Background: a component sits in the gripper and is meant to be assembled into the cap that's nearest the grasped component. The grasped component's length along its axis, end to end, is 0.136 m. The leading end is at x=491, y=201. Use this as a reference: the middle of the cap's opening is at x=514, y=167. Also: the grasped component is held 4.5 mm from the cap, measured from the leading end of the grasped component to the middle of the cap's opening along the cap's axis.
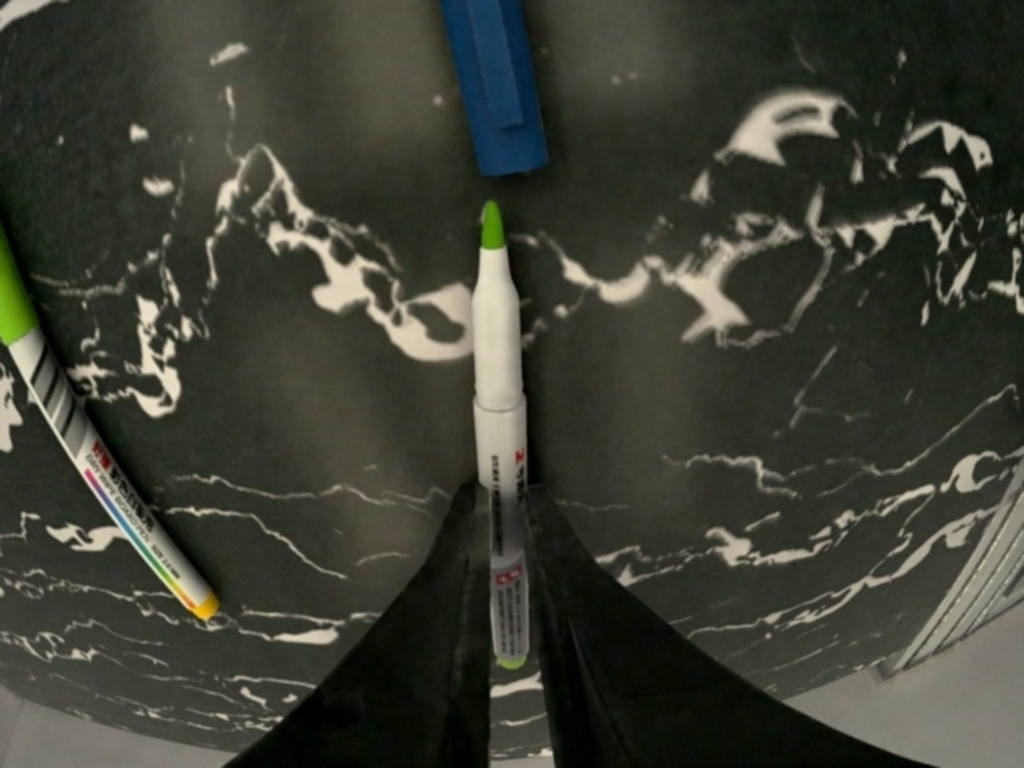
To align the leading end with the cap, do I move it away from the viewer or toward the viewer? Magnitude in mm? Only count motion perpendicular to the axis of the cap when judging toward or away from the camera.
Away, 0.6 mm
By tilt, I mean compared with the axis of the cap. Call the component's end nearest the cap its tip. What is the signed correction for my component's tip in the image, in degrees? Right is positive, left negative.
-10°
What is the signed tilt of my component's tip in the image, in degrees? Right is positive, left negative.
10°
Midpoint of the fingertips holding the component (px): x=503, y=475
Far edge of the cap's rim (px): x=513, y=164
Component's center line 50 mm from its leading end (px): x=502, y=451
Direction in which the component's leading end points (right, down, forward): [-0.02, -0.86, -0.52]
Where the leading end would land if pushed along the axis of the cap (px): x=485, y=174
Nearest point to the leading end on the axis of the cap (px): x=520, y=194
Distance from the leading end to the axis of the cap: 4.7 mm
